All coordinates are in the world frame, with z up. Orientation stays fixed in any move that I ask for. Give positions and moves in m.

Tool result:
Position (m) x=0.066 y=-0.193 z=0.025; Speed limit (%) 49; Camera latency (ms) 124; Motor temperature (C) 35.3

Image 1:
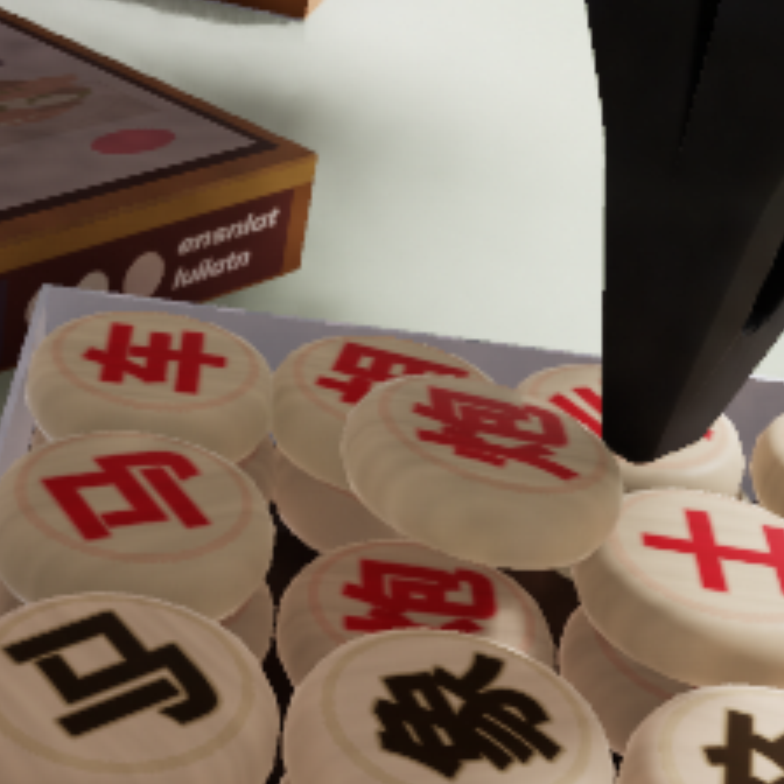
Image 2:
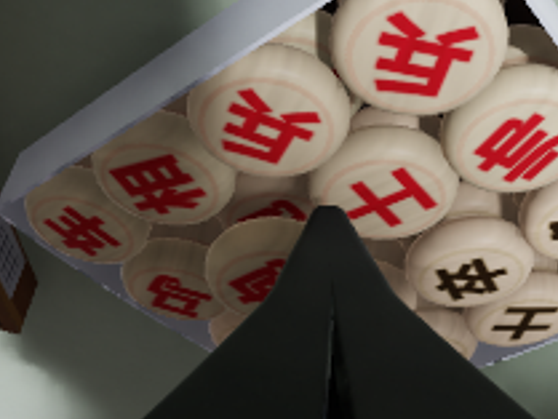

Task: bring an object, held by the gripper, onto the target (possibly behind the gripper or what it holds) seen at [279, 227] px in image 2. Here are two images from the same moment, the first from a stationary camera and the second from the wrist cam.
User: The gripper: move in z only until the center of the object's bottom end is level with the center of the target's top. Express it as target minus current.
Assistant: x=0.000 y=0.000 z=-0.010
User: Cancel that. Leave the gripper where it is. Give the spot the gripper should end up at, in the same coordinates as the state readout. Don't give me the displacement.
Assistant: x=0.066 y=-0.193 z=0.025
